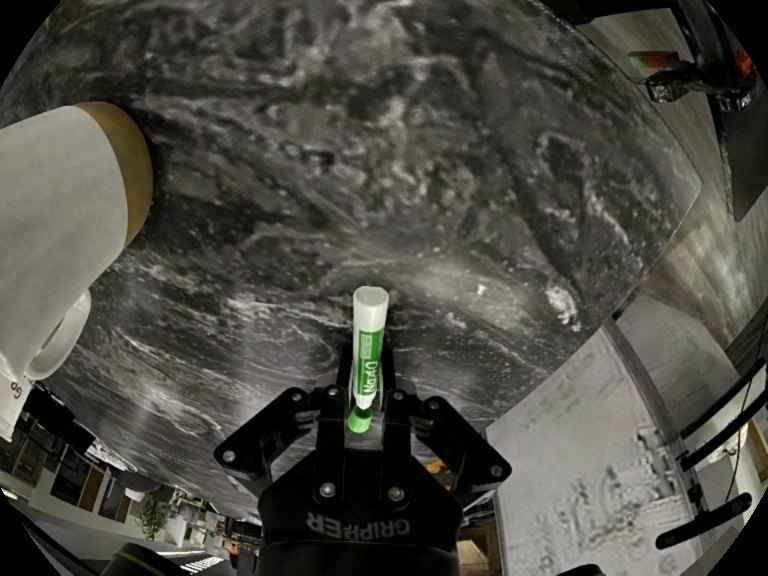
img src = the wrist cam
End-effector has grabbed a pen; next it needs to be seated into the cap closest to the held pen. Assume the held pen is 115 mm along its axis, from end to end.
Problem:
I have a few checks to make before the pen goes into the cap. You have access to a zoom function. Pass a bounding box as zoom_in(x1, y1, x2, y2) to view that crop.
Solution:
zoom_in(320, 350, 420, 450)
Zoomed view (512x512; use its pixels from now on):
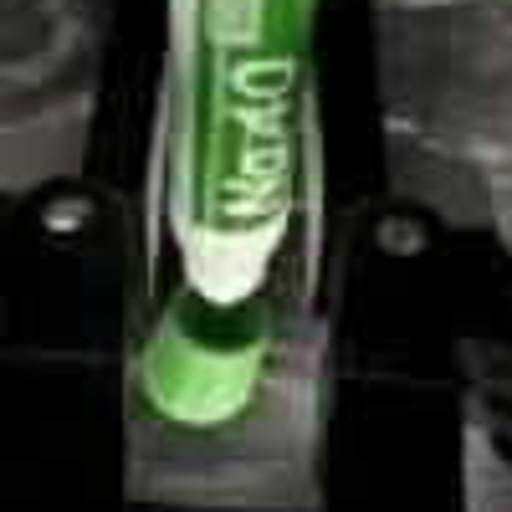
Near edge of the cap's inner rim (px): x=208, y=345
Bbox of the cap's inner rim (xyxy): [180, 277, 262, 348]
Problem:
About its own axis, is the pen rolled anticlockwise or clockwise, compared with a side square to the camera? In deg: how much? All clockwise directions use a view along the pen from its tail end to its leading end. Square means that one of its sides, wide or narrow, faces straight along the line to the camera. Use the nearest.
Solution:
Can't tell exactly from this view: somewhere between 21° clockwise and 9° anticlockwise. A closer look or another angle would help.
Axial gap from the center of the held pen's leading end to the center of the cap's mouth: 0 mm
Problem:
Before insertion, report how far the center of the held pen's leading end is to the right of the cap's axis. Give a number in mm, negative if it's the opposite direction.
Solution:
0
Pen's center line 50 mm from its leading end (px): x=234, y=119
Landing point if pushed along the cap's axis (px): x=221, y=309
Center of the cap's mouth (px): x=221, y=312
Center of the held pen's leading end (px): x=221, y=308
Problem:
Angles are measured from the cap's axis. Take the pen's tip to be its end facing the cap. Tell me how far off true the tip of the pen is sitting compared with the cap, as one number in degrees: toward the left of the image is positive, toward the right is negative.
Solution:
-8°
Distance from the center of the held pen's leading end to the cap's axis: 1 mm
